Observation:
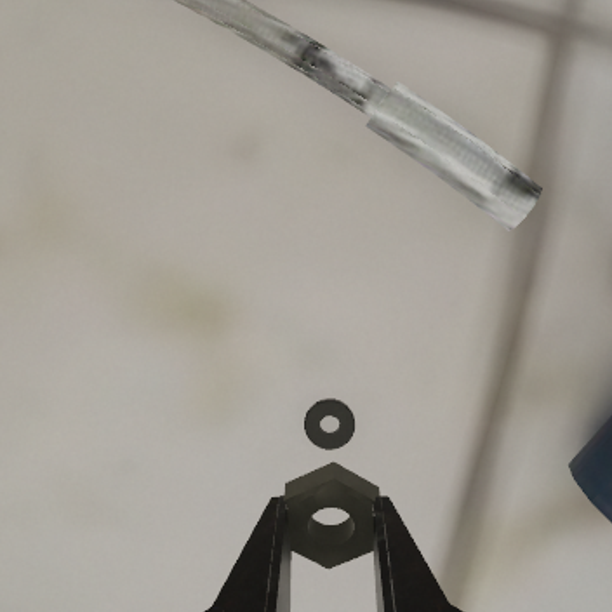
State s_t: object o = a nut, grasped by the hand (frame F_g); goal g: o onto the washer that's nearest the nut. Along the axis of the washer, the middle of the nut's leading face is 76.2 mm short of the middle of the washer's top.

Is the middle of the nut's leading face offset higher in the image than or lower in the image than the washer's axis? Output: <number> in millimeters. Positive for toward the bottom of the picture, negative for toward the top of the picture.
-4.5
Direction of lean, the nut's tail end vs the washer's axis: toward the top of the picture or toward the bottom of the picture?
down
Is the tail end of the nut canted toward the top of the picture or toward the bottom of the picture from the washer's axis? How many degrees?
14° down
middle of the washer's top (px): [329, 425]
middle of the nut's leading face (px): [330, 504]
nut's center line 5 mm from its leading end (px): [331, 523]
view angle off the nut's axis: 33°
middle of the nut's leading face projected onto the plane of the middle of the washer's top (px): [328, 408]
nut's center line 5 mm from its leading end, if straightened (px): [331, 515]
